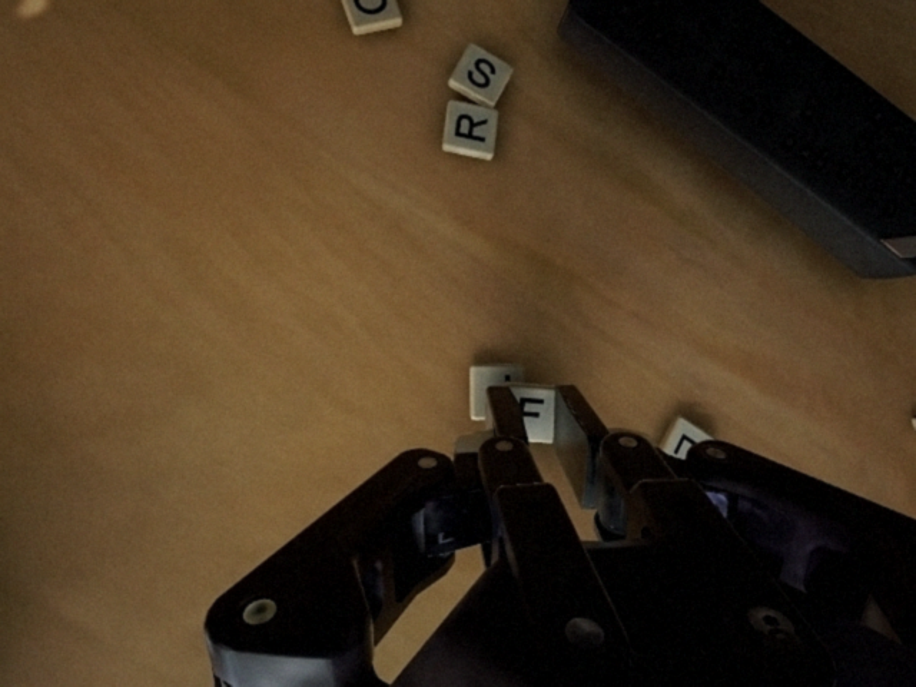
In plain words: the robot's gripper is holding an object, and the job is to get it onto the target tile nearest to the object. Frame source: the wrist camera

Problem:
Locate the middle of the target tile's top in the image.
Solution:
(498, 391)
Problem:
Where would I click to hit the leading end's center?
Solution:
(527, 410)
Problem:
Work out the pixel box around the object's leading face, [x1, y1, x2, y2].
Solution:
[495, 380, 560, 439]
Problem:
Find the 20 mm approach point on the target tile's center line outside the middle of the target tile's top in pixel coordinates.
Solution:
(516, 388)
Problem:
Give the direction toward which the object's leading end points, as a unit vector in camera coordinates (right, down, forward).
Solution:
[-0.06, -0.23, 0.97]
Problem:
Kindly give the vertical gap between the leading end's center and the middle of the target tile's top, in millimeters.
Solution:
7
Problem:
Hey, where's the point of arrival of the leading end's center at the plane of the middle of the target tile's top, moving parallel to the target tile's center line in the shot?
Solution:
(521, 410)
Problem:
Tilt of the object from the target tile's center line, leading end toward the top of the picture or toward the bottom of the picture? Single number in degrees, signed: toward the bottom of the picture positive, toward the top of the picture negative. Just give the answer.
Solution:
-20
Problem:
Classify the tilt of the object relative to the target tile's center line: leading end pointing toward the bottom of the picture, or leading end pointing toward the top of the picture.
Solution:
Up
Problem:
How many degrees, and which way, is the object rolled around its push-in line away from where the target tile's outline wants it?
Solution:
5° clockwise.
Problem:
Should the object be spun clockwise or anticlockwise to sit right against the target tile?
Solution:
anticlockwise
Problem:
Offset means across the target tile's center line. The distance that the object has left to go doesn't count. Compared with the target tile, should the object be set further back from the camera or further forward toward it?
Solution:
Further forward
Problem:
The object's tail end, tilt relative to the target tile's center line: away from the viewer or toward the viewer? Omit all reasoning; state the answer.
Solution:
Toward
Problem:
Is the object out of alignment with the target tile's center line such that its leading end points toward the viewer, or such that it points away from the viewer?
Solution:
Away
